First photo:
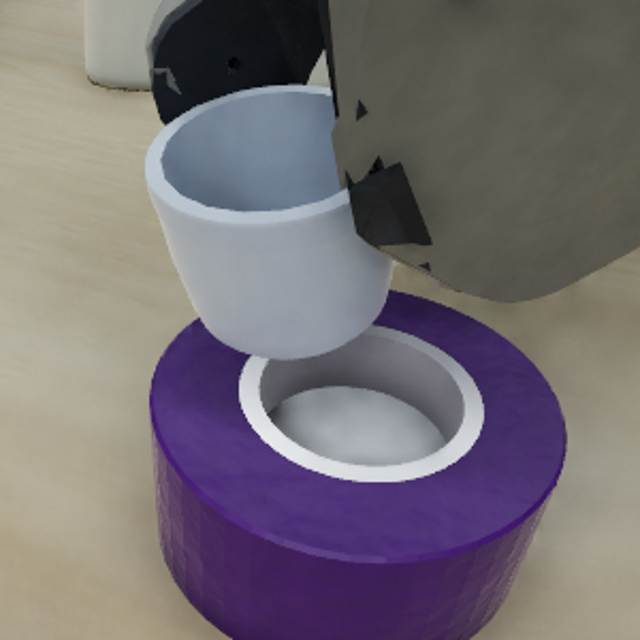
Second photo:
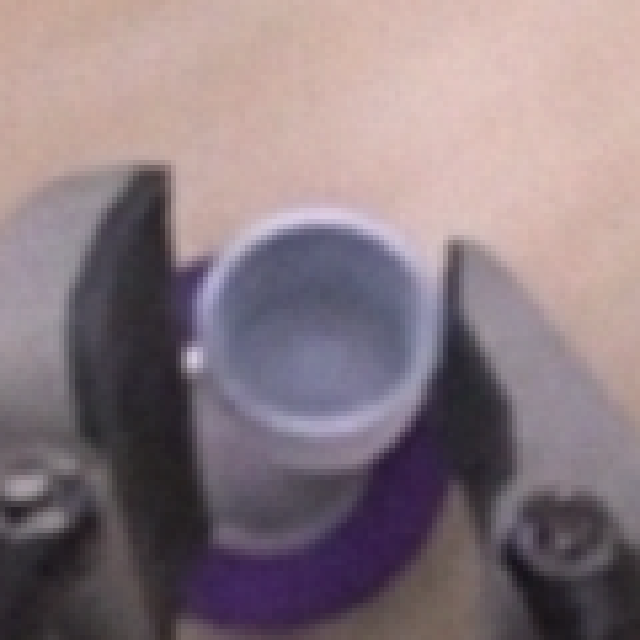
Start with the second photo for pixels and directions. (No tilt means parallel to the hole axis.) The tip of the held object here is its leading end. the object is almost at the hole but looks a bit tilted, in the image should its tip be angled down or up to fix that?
its tip should be angled up.

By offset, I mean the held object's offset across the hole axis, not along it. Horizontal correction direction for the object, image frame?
left

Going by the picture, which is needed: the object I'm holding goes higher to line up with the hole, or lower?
lower
